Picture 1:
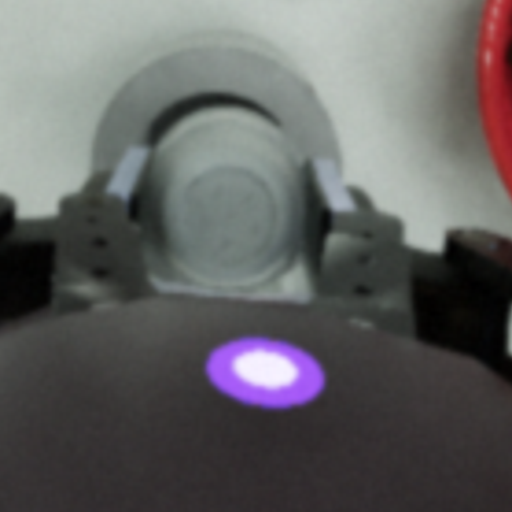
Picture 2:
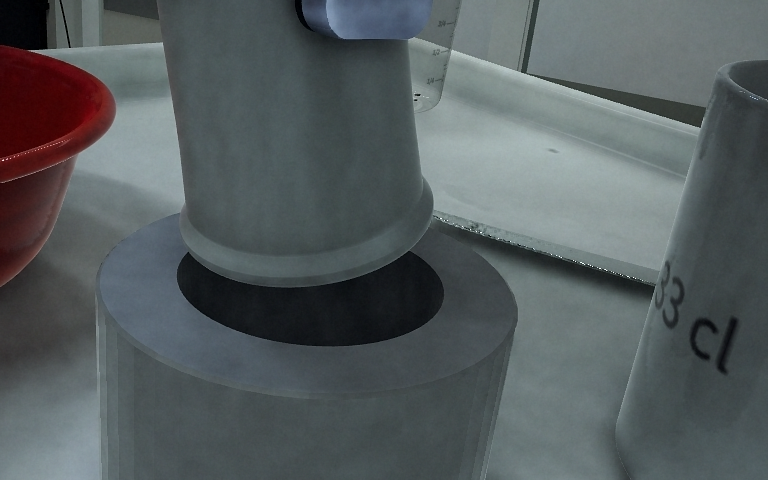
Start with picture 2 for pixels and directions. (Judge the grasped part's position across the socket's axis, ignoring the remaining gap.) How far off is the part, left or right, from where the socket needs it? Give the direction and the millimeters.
1.9 mm left
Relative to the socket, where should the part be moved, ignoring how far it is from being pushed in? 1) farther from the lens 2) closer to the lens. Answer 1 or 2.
2
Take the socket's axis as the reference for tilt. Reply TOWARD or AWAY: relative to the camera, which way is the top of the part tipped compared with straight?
TOWARD
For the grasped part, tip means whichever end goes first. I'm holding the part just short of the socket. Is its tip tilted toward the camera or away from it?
Away from the camera.
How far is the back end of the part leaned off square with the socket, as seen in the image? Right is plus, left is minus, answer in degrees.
-10°
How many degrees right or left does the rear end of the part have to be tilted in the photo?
10° right.
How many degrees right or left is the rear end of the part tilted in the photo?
10° left.
